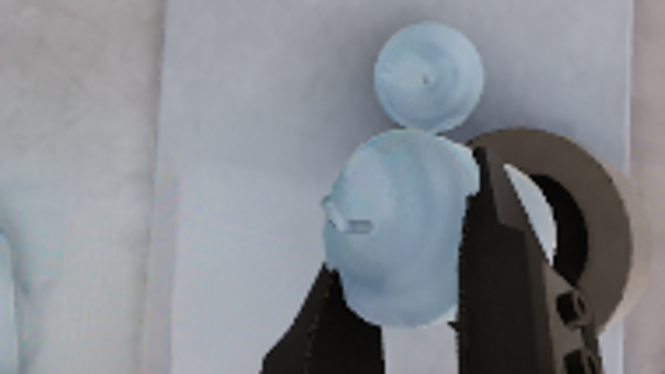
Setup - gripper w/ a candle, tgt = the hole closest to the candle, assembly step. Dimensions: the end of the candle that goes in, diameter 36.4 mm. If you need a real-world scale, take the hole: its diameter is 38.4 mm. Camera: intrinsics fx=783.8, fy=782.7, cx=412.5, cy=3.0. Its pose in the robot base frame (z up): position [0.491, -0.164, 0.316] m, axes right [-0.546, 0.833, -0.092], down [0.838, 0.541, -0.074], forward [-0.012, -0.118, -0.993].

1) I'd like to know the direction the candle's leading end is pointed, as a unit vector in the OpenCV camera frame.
[0.54, 0.29, 0.79]
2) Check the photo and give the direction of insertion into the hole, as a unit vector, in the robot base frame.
[0.00, 0.35, -0.94]
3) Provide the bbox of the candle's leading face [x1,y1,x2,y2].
[432, 164, 557, 310]
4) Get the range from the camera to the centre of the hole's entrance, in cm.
22.6 cm
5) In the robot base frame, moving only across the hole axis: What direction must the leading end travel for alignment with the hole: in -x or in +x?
+x
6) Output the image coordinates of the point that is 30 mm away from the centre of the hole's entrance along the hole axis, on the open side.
(485, 240)
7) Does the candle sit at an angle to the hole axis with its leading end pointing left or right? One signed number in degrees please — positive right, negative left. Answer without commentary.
+11
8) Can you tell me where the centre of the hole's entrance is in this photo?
(517, 239)
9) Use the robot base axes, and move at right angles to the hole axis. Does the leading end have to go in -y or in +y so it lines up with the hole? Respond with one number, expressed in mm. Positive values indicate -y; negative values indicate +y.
+1
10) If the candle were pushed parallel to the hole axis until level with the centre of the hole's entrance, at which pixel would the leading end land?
(527, 235)
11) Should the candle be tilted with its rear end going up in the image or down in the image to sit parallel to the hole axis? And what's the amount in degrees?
Down, 3 deg
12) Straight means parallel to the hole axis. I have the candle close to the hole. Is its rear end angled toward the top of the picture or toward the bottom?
Top
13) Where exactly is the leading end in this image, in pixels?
(492, 235)
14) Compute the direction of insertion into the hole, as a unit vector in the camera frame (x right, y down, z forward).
[0.38, 0.26, 0.89]
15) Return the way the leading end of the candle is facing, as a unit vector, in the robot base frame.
[-0.07, 0.51, -0.86]
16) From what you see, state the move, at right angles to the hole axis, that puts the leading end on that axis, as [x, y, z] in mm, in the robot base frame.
[2.4, -1.4, -0.5]
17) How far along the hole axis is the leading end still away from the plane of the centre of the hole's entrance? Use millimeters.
Can't tell exactly at this size: about 22 to 45 mm. A closer look would help.
